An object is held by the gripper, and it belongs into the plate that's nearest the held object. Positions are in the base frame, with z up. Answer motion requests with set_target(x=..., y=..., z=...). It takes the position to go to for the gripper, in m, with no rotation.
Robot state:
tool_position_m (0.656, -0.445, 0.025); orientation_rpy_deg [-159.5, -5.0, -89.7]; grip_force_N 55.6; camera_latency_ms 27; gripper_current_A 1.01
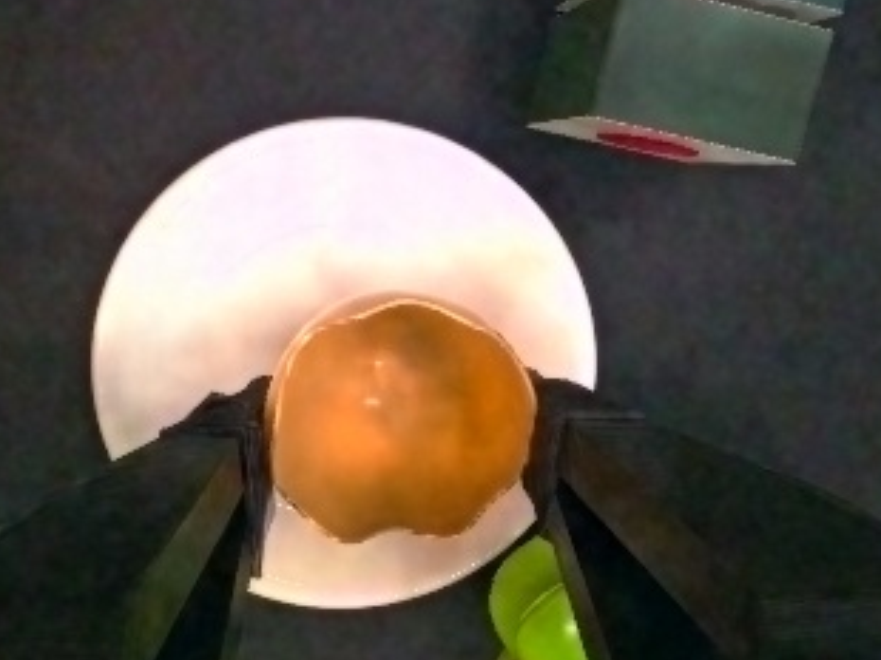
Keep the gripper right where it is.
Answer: set_target(x=0.656, y=-0.445, z=0.025)
